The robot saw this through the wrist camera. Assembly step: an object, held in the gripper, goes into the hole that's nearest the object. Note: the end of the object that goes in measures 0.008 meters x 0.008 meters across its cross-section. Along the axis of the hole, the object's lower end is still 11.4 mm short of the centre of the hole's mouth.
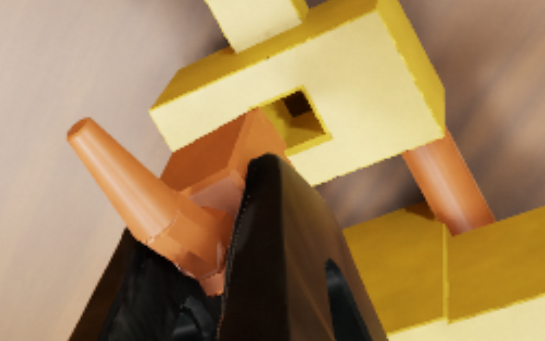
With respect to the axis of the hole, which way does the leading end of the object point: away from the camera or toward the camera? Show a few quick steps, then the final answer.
Leading end at [255, 128]
30 mm back along its center line: [216, 238]
If it were straight, that would be at [210, 229]
The difference has a component of 6.5 px away from the camera
At about 6.68 px/mm, that's 6.5 / 6.68 = 1.0 mm
Its back end leans asin(1.0 / 30) = 2° that way, so its leading end points toward the camera
Answer: Toward
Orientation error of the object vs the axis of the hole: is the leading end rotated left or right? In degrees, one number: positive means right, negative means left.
-2
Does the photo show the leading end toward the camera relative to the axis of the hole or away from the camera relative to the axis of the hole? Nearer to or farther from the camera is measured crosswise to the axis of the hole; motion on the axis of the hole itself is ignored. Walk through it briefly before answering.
Leading end at [255, 128], hole at [290, 123]
Gap along the axis ≈ 11.4 mm
Pushed straight in, it lands at [267, 99]
Its miss has a component of 13.9 px toward the camera
Scale that way ≈ 5.37 px/mm
Offset = 13.9 / 5.37 = 2.6 mm
Answer: Toward
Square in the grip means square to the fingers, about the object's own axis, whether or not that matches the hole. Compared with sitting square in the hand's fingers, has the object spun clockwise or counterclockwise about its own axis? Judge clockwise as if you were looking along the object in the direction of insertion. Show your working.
Across its leading end, its midline runs from [242, 111] to [267, 145]
Square in the fingers, that would run from [245, 110] to [265, 146]
So it's rolled about 7° counterclockwise
Answer: Counterclockwise
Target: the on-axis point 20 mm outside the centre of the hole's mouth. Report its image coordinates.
[269, 180]
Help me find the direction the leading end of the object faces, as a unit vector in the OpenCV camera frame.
[0.24, -0.35, 0.90]
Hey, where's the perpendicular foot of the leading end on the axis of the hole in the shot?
[279, 154]
